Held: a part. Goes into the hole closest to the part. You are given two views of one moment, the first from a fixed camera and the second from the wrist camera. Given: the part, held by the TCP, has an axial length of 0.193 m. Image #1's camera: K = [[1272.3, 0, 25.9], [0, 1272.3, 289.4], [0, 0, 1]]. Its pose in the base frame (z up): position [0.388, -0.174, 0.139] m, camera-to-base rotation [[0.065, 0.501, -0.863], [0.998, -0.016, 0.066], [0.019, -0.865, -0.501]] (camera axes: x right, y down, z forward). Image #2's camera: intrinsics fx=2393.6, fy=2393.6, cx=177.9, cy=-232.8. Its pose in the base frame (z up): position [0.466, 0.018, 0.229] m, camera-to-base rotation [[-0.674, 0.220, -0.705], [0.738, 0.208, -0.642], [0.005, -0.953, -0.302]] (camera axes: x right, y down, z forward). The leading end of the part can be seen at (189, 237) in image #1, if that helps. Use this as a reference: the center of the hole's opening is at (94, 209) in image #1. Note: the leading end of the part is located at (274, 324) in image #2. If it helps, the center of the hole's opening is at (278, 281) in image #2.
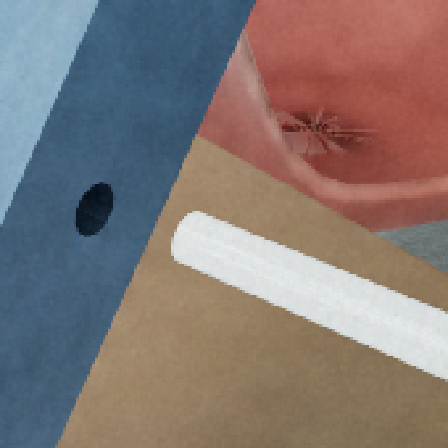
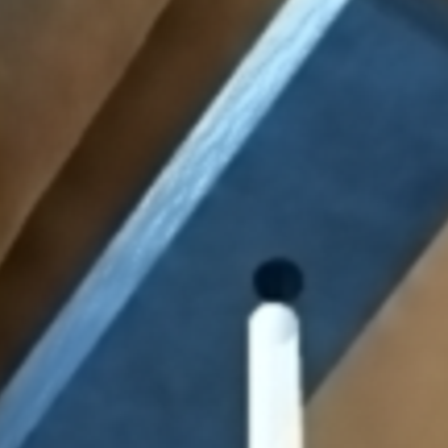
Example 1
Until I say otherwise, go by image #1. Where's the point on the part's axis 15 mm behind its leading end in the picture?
(304, 285)

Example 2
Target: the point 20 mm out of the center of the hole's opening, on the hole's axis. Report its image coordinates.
(231, 270)

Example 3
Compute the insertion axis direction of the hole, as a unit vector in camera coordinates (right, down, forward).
[-0.70, -0.37, 0.61]

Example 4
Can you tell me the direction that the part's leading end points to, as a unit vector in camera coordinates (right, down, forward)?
[-0.70, -0.36, 0.62]

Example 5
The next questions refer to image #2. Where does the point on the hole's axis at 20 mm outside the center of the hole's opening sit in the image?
(280, 365)

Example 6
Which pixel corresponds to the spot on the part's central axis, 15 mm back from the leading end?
(274, 390)

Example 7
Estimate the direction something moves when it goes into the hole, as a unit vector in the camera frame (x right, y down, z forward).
[0.03, -0.30, 0.95]

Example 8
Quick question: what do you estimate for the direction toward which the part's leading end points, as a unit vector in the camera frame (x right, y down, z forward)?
[0.03, -0.29, 0.96]

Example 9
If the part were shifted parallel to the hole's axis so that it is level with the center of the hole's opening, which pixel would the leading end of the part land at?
(272, 265)

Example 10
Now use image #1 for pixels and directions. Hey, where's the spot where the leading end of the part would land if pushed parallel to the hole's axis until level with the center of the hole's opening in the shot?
(91, 194)

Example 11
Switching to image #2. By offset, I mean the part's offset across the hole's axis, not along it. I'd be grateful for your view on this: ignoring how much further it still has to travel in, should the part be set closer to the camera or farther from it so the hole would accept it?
farther
